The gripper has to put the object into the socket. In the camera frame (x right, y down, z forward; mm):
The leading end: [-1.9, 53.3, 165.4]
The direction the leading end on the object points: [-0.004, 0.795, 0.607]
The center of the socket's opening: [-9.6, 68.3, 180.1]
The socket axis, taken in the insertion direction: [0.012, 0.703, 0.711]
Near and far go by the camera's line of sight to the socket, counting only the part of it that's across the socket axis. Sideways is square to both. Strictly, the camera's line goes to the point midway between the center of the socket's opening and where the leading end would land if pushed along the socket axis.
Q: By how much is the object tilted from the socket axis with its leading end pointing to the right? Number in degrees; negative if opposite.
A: -2

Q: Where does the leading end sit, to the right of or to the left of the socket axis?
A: Right

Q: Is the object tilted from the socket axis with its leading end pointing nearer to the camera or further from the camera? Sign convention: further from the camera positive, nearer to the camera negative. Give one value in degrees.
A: -8
